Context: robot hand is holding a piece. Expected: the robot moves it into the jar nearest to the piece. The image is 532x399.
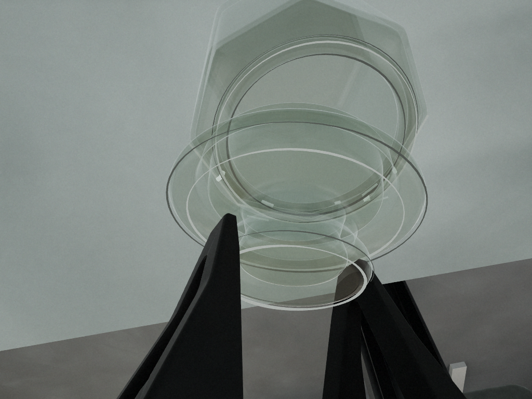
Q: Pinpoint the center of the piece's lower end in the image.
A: (295, 173)
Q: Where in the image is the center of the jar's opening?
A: (316, 144)
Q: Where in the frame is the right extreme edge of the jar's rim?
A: (405, 116)
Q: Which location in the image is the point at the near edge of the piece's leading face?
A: (263, 103)
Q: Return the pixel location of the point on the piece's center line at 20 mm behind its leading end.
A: (293, 213)
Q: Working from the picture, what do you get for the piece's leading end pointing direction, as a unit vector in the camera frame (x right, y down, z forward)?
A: [0.08, -0.81, 0.58]
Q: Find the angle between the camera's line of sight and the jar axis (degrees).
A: 30
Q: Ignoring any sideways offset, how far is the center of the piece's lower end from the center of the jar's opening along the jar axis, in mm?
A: 22 mm
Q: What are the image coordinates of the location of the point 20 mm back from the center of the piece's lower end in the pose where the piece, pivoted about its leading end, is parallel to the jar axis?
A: (302, 201)
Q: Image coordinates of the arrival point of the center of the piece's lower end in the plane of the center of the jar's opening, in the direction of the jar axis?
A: (288, 147)
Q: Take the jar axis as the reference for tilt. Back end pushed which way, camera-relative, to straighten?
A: Toward the camera.
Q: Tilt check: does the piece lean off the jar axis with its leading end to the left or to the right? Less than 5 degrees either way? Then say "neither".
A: right
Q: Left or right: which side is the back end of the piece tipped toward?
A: Left
